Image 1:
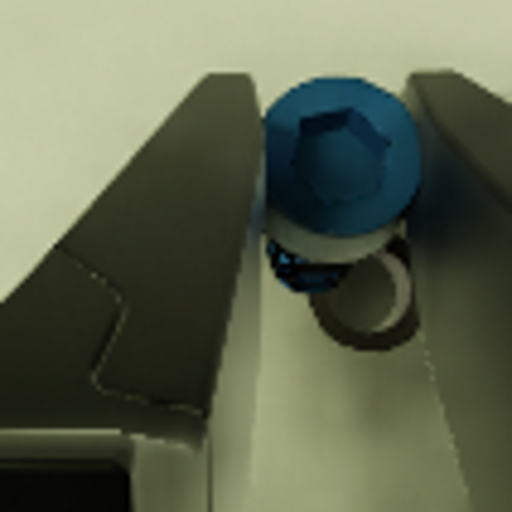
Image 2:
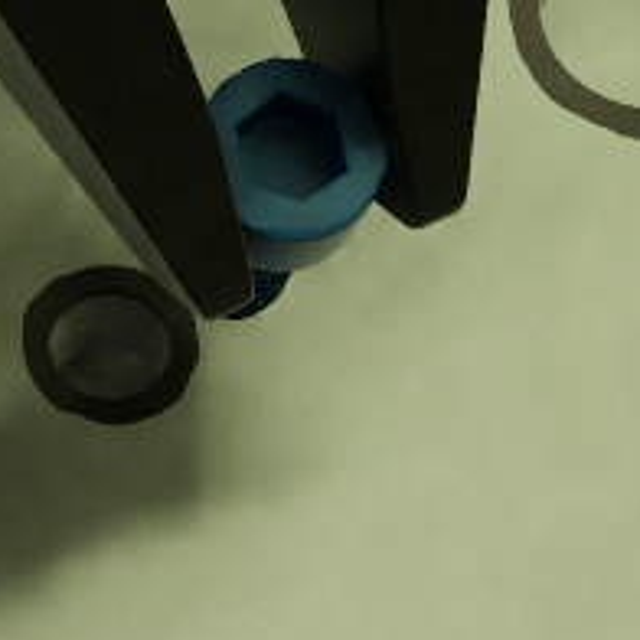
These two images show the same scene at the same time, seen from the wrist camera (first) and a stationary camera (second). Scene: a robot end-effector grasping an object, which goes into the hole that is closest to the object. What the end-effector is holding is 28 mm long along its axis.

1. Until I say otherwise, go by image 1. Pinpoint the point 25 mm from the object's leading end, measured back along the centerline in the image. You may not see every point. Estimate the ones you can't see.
[336, 166]
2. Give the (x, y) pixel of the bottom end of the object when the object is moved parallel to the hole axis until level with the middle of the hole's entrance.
[297, 258]
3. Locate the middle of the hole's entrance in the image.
[369, 289]
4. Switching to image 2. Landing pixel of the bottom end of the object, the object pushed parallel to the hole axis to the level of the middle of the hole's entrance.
[221, 340]
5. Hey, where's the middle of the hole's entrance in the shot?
[110, 343]
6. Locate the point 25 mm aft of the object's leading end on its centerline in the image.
[284, 162]
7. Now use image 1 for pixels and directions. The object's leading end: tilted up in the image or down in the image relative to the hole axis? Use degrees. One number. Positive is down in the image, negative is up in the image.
+12
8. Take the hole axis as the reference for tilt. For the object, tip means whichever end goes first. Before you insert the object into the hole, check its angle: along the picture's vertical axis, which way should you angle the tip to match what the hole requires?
Up
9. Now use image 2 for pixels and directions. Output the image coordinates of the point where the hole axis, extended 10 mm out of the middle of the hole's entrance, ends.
[114, 282]
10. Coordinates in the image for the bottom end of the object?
[228, 265]
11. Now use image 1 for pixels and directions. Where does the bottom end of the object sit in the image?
[309, 251]
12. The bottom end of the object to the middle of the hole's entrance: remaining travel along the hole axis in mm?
12 mm
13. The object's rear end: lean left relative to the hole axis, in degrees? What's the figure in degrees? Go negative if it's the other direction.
+1
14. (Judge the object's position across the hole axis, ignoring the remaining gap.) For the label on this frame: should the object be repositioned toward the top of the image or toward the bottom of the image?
Bottom
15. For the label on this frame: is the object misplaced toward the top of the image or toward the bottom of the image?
Top
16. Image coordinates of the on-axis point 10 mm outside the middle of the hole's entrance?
[384, 286]
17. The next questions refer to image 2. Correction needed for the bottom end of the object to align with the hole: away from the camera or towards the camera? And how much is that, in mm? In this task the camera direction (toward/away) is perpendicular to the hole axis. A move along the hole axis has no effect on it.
towards, 1 mm
